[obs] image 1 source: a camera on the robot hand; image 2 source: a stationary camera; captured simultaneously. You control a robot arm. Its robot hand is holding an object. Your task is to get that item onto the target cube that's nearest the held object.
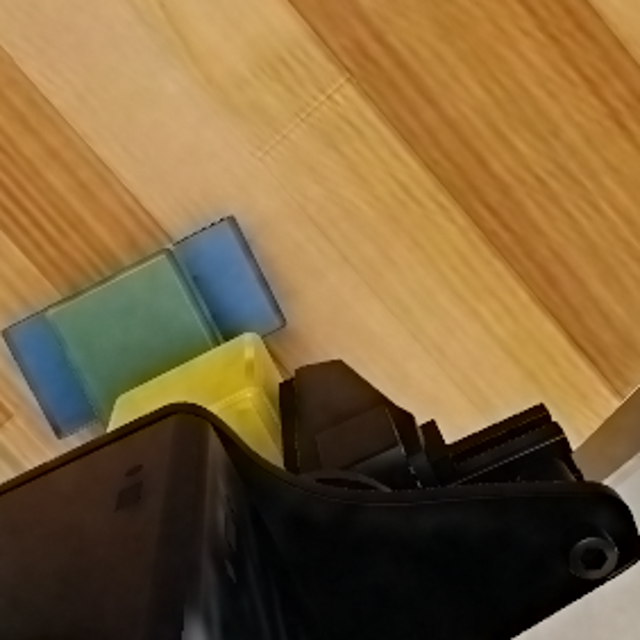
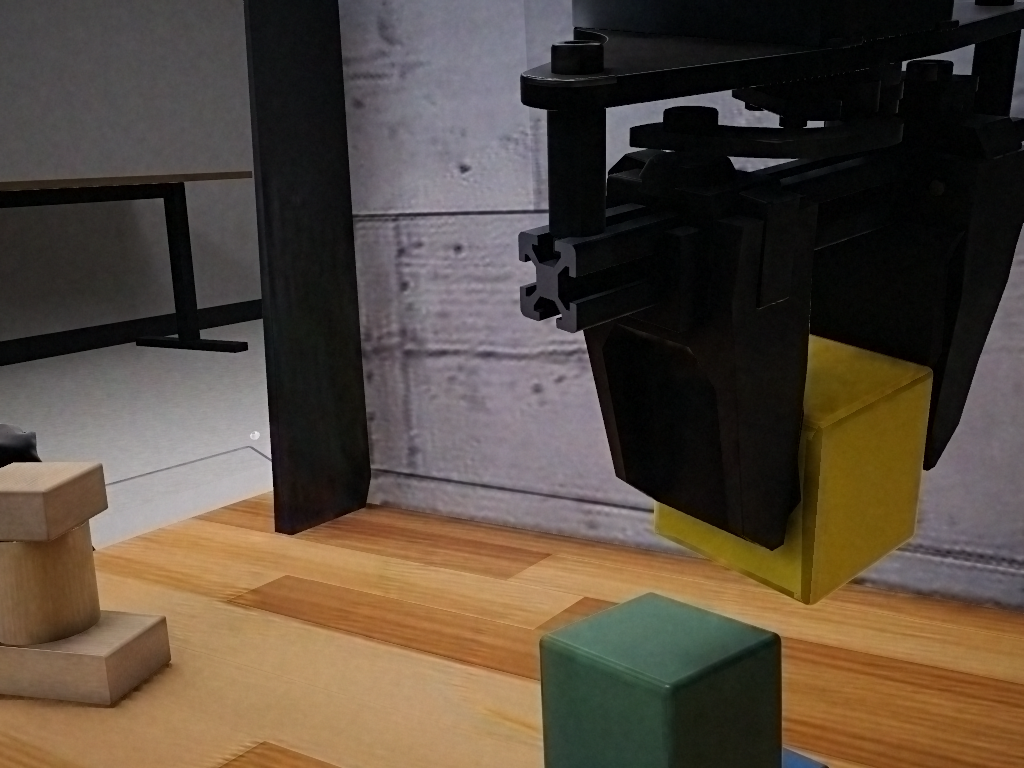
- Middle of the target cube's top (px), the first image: [139, 345]
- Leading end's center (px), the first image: [221, 430]
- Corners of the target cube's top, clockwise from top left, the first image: [39, 311], [168, 244], [237, 378], [110, 444]
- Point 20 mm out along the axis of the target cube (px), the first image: [132, 358]
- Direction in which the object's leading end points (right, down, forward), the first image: [-0.02, -0.31, 0.95]
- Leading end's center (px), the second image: [782, 536]
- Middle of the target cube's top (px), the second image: [658, 633]
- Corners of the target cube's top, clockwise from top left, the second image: [534, 634], [650, 587], [785, 631], [668, 688]
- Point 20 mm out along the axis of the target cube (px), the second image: [655, 519]
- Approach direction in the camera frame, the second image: [0.05, 0.98, 0.19]
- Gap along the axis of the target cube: 19.2 mm
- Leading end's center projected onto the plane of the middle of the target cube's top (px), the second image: [783, 650]
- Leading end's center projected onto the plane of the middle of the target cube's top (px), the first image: [220, 411]
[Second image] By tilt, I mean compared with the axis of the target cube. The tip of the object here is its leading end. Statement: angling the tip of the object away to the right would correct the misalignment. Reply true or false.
true
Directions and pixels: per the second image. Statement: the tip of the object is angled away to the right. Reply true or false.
false
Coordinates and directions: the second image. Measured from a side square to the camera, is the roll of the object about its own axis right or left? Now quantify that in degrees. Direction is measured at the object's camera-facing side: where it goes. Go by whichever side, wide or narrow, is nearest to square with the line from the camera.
Left, 34°
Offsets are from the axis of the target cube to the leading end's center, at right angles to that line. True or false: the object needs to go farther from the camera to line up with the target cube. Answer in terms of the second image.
True
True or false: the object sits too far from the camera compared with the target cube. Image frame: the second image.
False
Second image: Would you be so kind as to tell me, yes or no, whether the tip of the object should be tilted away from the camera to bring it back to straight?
No
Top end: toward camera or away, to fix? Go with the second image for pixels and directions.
away
